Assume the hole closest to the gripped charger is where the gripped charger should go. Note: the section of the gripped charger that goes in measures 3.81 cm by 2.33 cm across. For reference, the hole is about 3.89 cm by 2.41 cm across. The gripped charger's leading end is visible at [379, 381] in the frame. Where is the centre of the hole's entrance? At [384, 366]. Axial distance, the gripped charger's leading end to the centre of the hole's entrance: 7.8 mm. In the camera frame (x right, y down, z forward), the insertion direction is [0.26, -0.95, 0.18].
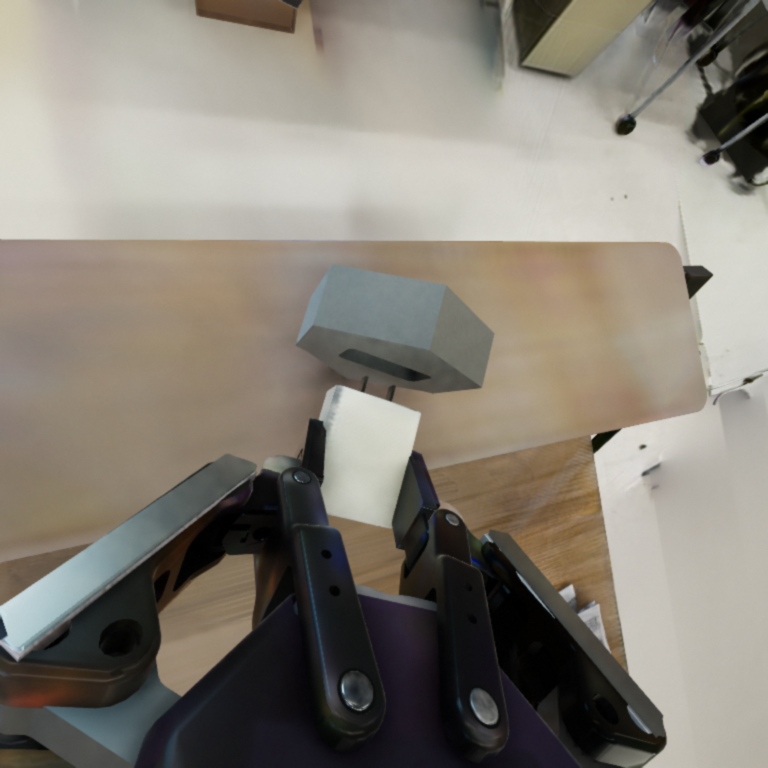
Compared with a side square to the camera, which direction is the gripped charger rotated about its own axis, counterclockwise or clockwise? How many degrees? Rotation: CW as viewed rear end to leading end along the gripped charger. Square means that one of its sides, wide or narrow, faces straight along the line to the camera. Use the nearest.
16 deg clockwise
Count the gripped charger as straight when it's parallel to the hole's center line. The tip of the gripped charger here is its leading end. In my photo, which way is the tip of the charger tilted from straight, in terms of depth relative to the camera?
Away from the camera
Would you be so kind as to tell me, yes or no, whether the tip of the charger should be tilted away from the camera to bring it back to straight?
No
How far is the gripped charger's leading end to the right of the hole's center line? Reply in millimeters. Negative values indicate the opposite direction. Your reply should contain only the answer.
0
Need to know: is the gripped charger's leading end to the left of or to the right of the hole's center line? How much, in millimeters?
0 mm
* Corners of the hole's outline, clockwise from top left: [336, 355], [351, 347], [434, 377], [410, 382]
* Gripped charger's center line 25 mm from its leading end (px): [363, 438]
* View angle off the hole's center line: 77 deg
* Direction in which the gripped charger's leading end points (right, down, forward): [0.25, -0.94, 0.23]
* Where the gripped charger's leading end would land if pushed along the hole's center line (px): [383, 364]
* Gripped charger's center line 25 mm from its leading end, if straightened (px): [363, 438]
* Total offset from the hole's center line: 4 mm
